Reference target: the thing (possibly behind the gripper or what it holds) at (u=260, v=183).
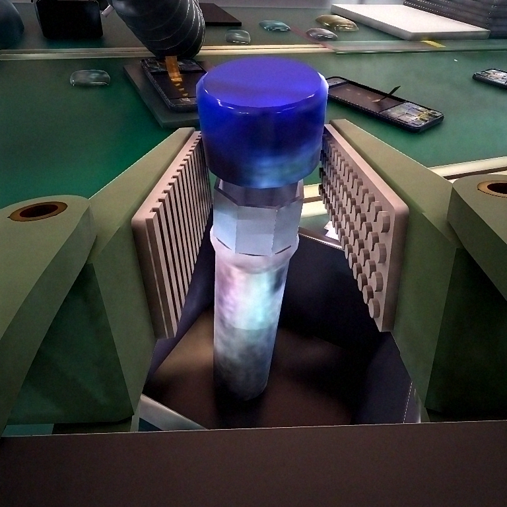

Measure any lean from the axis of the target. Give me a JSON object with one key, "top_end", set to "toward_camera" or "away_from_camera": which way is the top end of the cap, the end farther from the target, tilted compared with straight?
{"top_end": "toward_camera"}

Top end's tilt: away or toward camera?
toward

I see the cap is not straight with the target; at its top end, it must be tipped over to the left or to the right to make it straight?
It must be tipped to the right.

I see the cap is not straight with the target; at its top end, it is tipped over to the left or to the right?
It is tipped to the left.

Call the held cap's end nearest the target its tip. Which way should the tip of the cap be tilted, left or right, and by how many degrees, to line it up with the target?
Left, 5 degrees

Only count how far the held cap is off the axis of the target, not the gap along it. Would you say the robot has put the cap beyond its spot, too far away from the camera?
Yes

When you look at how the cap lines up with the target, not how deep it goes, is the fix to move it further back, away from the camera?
No
